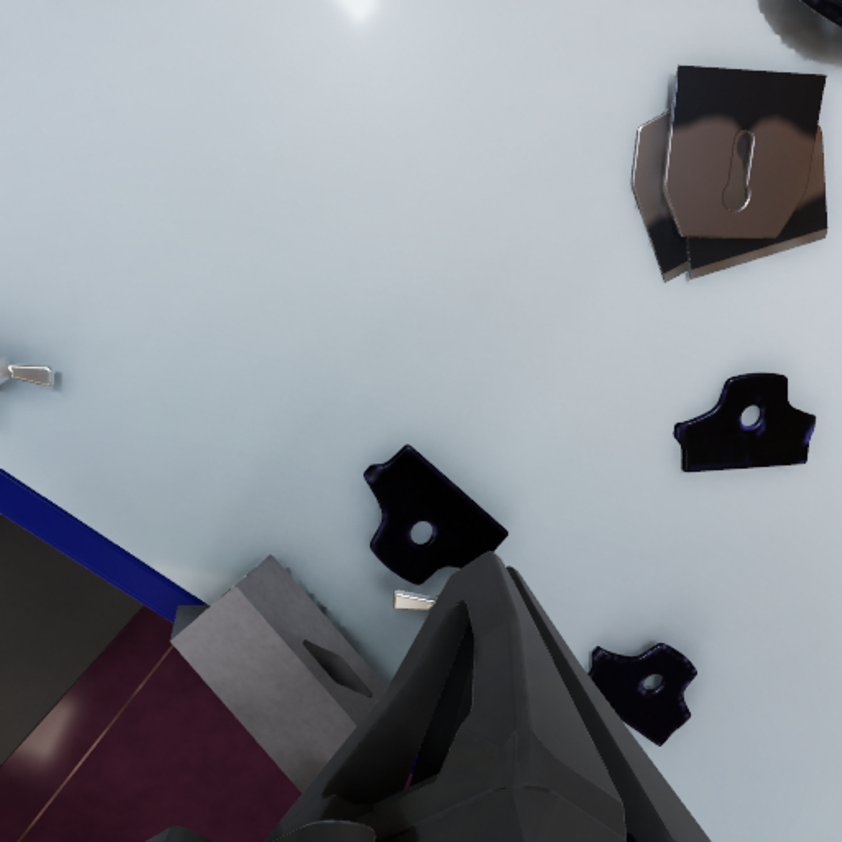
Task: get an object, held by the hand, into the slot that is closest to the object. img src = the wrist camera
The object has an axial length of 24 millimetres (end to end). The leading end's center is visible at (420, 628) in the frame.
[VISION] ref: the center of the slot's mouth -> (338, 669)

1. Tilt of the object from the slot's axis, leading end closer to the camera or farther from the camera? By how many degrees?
Farther, 5.0 deg
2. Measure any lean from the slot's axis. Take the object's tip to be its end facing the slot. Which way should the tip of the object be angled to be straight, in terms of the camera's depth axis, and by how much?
Toward the camera, 5.0°
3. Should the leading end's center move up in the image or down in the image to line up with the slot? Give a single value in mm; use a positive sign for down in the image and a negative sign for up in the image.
-3.9
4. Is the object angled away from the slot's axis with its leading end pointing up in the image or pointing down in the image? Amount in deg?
Up, 1.1 deg
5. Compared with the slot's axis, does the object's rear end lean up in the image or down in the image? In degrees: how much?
Down, 1.1 deg
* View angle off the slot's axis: 53.2 deg
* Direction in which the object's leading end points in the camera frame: [-0.68, 0.59, 0.42]
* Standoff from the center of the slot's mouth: 27.6 mm
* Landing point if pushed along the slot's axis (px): (346, 682)
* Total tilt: 5.1 deg
